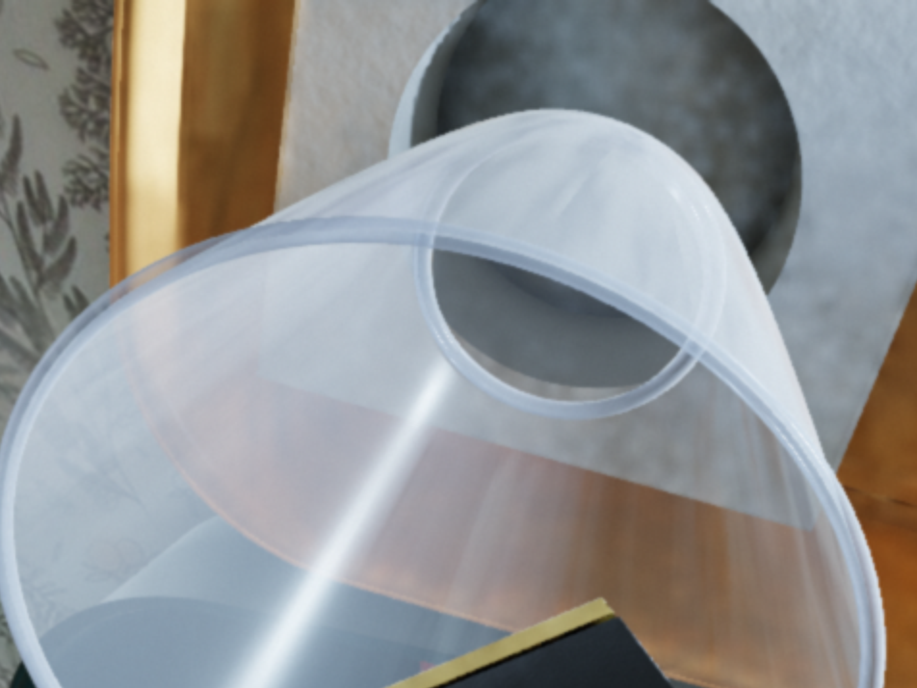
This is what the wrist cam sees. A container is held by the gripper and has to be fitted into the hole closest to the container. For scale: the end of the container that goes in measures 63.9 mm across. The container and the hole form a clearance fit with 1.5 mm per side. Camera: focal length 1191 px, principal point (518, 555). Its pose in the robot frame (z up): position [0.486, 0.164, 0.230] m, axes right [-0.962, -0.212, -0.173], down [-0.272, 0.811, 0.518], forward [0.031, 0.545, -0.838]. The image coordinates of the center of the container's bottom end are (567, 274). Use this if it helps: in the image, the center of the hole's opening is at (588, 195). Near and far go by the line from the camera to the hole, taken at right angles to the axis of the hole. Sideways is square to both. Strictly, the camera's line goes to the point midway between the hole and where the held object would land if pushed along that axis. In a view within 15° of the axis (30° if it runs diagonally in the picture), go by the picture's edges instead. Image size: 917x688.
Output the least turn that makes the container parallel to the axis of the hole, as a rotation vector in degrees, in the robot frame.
[3, 0, 0]
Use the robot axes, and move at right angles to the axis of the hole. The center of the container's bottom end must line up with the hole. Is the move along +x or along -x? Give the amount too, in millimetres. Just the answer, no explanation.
+x, 0.5 mm
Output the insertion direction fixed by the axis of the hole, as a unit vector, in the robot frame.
[0.00, 0.00, -1.00]
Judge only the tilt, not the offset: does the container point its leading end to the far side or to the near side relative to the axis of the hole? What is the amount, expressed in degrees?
near side, 3°
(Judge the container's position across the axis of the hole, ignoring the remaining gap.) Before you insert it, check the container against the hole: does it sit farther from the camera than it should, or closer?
Farther
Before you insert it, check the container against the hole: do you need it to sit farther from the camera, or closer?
Closer
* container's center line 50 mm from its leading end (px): (508, 425)
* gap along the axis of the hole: 12.9 mm
